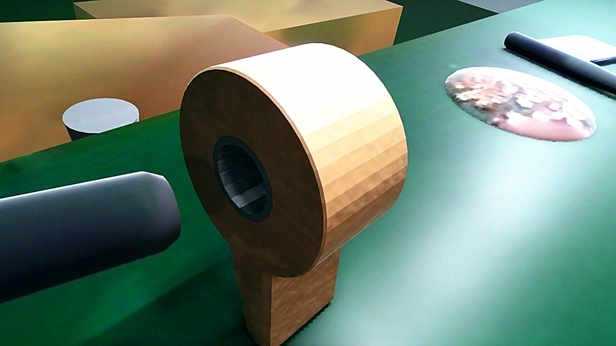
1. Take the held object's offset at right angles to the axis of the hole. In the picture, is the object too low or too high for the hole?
It's too high in the picture.
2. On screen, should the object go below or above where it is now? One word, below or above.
below
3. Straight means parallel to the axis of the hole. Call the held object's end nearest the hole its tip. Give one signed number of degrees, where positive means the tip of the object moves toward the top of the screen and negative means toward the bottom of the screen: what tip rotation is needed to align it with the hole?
11
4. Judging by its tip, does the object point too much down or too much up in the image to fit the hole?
down
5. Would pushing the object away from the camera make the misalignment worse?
Yes
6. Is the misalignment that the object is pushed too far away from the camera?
Yes
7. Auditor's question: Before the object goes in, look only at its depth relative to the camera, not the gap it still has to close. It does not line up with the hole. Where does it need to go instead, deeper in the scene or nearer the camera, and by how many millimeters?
Nearer the camera, 3.1 mm
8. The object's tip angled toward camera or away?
toward
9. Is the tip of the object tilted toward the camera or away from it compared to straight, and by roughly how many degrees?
Toward the camera, 3°
